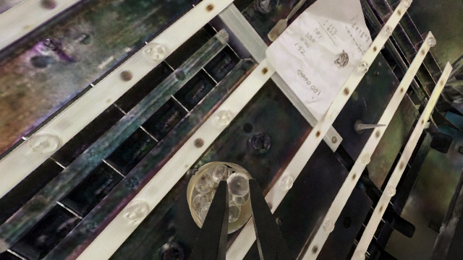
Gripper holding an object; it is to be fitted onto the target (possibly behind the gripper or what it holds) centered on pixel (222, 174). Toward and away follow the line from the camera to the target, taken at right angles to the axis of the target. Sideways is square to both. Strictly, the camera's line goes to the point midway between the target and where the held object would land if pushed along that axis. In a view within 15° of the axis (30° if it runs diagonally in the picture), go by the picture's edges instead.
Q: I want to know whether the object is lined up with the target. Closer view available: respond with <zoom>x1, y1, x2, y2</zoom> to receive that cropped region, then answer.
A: <zoom>180, 130, 280, 230</zoom>
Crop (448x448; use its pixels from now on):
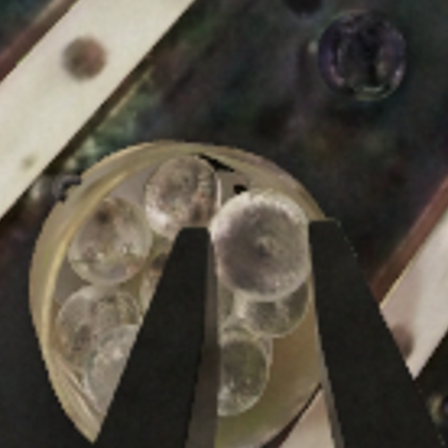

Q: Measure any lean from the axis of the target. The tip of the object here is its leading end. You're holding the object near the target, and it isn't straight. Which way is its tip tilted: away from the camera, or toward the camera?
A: away

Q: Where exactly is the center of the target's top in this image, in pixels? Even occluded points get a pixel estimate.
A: (188,201)

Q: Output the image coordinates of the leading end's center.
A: (262,243)

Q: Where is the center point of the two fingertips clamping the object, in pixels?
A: (254,237)

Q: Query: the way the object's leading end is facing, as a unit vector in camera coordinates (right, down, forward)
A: [0.05, 0.17, 0.98]

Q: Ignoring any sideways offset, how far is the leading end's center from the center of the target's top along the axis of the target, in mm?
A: 34.7 mm

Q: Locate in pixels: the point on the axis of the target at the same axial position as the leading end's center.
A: (261,243)

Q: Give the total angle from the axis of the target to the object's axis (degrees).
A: 25 degrees
